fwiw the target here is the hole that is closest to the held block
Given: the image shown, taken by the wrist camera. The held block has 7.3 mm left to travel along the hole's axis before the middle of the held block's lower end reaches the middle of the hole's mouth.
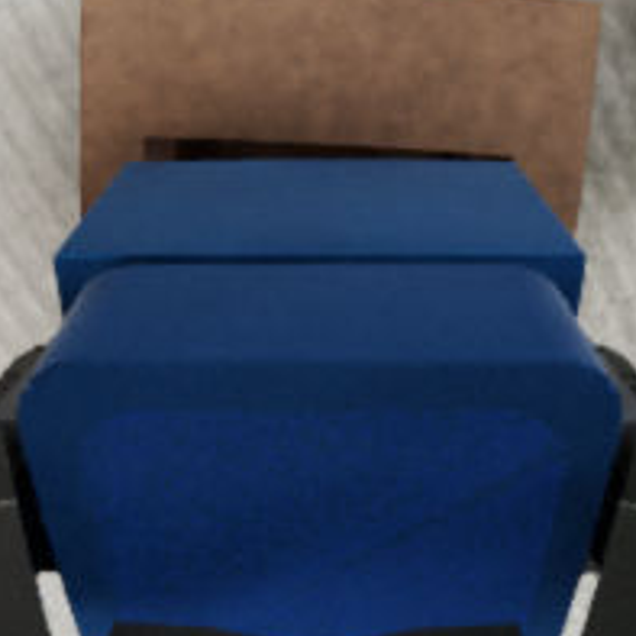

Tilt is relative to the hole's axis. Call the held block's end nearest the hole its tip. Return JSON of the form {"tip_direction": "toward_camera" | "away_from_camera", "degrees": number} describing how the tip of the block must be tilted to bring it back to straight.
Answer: {"tip_direction": "away_from_camera", "degrees": 7}
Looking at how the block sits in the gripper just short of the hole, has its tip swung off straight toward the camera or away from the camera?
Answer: Its tip has swung 7° toward the camera.
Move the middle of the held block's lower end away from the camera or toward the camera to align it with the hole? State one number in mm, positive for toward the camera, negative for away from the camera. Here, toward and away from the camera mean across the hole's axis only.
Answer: 0
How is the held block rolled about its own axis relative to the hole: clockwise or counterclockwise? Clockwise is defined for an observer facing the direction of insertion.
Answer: Counterclockwise
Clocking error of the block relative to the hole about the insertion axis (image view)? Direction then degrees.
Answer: CCW 3 deg
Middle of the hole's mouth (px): (319, 320)
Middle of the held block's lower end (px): (320, 334)
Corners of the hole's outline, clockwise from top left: (143, 136), (513, 157), (469, 474), (150, 461)
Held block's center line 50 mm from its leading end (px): (320, 539)
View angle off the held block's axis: 30 degrees
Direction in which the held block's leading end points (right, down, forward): [0.00, -0.44, 0.90]
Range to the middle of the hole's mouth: 14.1 cm
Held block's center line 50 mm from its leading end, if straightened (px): (327, 498)
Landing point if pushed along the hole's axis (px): (319, 319)
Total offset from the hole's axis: 0 mm
